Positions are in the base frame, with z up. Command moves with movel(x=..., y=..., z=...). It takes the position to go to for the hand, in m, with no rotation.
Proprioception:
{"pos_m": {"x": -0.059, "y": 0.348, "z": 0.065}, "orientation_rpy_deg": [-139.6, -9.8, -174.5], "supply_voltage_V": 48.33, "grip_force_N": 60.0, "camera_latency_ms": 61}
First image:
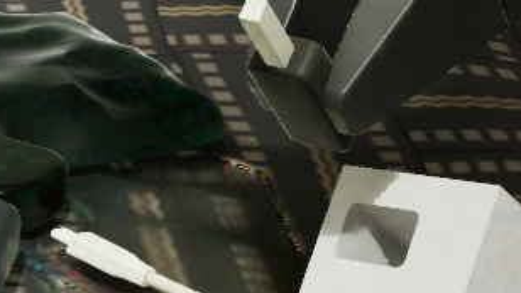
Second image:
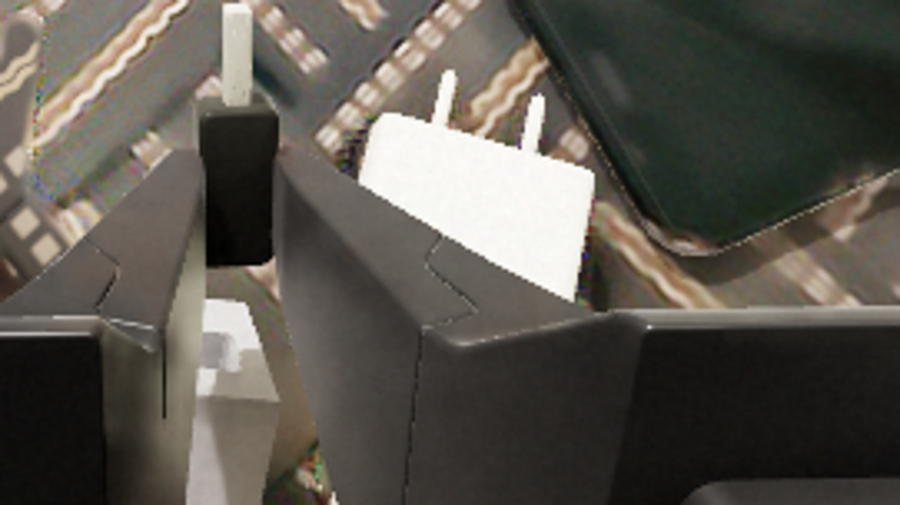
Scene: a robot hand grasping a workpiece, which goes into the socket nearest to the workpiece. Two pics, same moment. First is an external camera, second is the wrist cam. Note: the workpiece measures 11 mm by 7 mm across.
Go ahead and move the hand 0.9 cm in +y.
movel(x=-0.059, y=0.357, z=0.065)
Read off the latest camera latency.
61 ms
